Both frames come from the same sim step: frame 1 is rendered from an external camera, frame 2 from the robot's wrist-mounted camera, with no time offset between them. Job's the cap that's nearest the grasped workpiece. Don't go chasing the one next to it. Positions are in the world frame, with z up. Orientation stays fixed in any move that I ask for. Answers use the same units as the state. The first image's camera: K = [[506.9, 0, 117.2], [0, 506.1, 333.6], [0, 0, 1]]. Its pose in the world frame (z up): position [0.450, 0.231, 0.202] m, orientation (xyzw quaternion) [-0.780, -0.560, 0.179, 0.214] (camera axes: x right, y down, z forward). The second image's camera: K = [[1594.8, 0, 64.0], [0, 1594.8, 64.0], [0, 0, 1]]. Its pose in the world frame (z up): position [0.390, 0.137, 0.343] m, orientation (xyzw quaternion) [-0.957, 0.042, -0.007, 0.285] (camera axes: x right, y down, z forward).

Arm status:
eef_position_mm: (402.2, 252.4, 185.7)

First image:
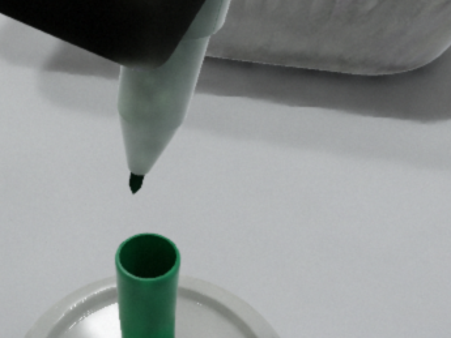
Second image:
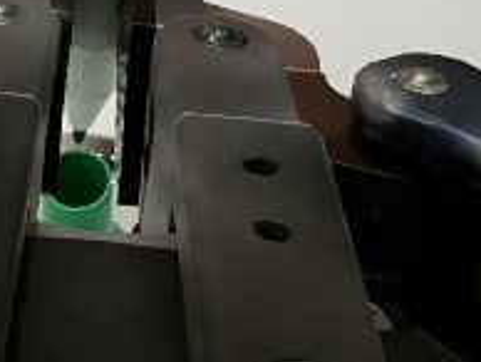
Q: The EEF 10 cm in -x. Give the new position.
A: (302.2, 252.4, 185.7)

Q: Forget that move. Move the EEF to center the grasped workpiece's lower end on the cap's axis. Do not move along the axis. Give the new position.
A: (402.2, 254.7, 185.7)
